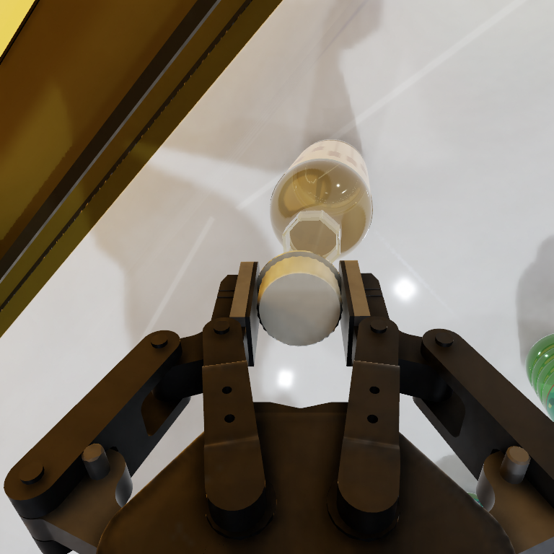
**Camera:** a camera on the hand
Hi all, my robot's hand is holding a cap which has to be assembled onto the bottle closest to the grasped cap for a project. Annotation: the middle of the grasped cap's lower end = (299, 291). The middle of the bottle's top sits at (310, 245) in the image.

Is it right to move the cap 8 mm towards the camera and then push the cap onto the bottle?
No. Tilt the cap's tail end 7° left, pivoting on its leading end. Then make that move, and push it straight on.
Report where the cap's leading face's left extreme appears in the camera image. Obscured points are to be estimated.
(256, 281)
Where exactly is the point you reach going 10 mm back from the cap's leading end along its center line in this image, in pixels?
(299, 303)
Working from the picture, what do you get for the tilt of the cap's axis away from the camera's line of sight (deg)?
24
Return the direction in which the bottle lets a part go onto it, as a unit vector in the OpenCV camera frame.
[0.15, -0.37, 0.92]
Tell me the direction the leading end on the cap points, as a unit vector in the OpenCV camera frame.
[0.04, -0.38, 0.92]
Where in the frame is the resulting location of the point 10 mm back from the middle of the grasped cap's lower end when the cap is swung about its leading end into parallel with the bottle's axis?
(296, 302)
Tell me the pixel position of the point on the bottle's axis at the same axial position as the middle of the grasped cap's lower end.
(303, 271)
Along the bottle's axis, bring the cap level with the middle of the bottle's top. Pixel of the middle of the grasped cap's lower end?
(307, 262)
